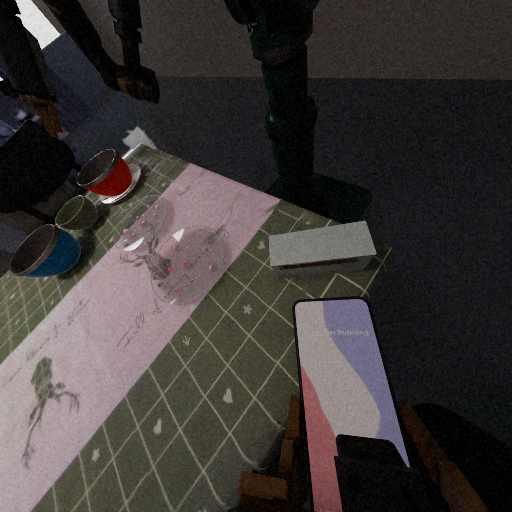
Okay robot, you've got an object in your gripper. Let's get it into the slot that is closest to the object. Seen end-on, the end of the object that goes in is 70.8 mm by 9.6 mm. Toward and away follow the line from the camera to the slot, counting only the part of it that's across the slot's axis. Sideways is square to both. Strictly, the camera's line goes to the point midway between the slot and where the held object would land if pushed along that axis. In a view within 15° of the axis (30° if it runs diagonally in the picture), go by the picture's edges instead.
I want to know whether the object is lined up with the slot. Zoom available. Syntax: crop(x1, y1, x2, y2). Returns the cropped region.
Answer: crop(190, 230, 470, 510)
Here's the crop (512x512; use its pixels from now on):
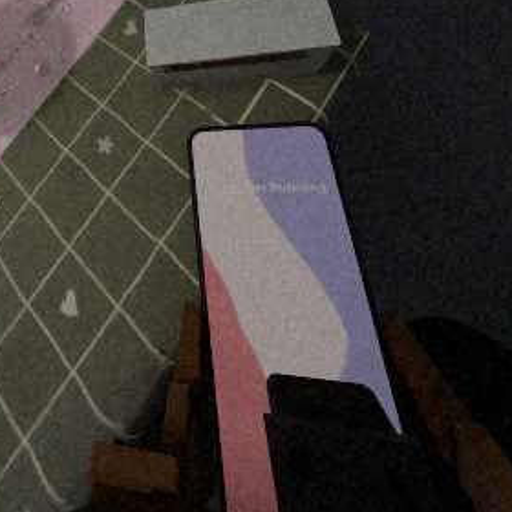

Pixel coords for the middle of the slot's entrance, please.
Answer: x=230, y=62

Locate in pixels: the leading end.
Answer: x=250, y=124

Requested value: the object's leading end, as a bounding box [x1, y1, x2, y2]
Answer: [194, 119, 313, 128]

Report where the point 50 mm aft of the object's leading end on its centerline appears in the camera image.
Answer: x=269, y=229

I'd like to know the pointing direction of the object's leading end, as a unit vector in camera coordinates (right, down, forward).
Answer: [-0.01, -0.92, 0.40]

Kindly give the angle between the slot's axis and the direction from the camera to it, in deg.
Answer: 70 degrees

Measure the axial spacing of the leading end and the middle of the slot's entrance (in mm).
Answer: 40.5 mm

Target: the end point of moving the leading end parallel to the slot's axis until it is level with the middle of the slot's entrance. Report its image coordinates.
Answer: x=238, y=56

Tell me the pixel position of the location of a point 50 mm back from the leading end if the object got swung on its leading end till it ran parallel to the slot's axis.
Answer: x=269, y=229

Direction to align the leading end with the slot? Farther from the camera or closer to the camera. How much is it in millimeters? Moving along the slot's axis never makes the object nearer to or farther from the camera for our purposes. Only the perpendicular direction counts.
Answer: Hard to tell from this view: probably between 2.0 mm farther and 16.0 mm farther. I'd look again from closer, or from another side.

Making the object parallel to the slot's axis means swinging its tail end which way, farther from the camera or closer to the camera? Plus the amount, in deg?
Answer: 0 degrees

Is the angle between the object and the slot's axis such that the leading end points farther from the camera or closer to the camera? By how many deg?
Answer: 0 degrees

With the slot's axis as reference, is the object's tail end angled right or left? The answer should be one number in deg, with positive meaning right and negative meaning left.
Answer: 0

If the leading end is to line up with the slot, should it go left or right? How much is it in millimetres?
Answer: left, 5.2 mm
